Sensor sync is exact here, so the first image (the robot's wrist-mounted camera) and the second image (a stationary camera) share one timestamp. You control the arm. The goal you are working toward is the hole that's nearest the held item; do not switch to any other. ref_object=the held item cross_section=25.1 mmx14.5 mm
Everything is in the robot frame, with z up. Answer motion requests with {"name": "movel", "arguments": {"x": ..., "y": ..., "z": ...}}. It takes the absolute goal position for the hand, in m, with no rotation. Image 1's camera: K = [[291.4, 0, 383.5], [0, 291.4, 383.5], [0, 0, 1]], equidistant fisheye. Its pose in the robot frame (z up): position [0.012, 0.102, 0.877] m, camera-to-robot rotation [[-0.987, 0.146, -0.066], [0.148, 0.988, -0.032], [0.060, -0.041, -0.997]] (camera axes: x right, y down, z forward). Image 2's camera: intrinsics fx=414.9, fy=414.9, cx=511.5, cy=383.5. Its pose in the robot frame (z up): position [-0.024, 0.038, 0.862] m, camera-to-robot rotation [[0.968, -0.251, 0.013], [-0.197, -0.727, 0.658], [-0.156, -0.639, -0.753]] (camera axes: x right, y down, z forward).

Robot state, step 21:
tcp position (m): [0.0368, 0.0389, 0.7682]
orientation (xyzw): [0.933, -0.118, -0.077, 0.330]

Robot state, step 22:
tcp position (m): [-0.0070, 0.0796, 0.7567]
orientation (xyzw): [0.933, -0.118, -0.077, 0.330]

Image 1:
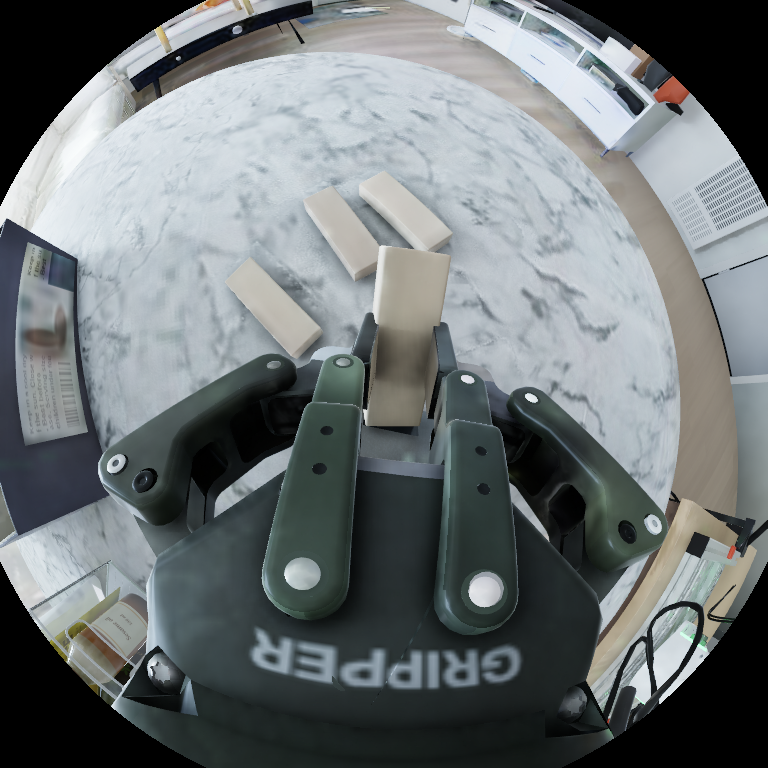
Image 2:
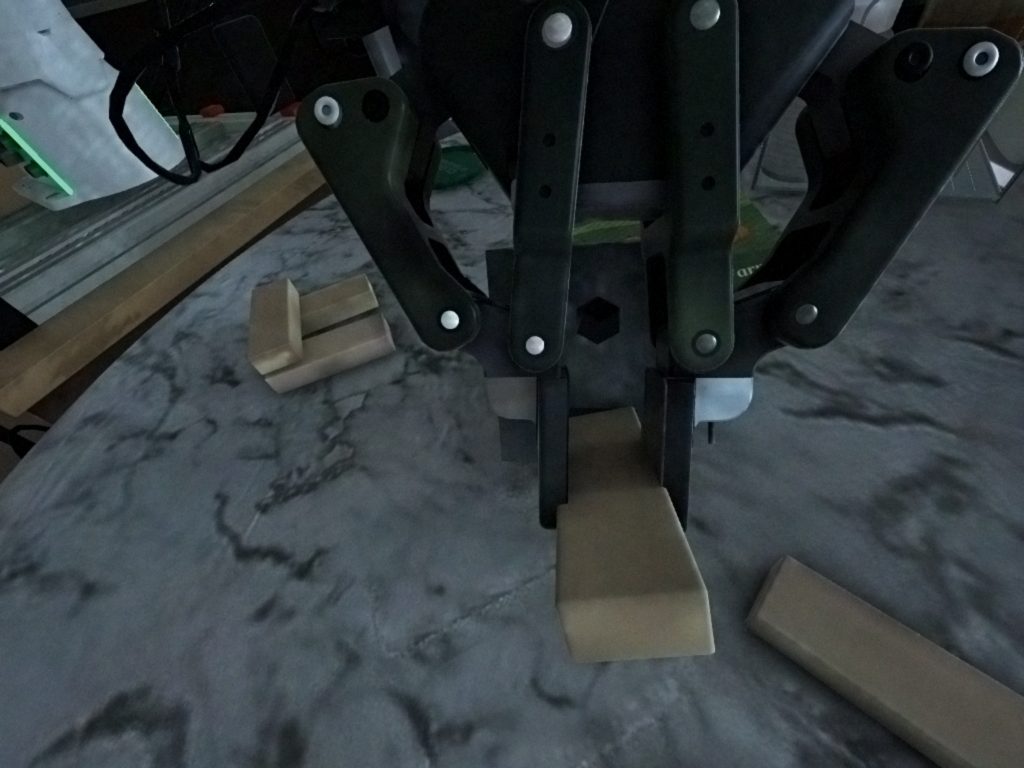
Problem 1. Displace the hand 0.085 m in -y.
{"name": "movel", "arguments": {"x": -0.0070, "y": -0.0054, "z": 0.7567}}

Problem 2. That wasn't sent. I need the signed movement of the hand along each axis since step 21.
[-0.0438, 0.0407, -0.0115]

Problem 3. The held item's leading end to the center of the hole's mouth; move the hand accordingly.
{"name": "movel", "arguments": {"x": -0.0071, "y": 0.0812, "z": 0.7558}}

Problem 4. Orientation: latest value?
[0.933, -0.118, -0.077, 0.330]
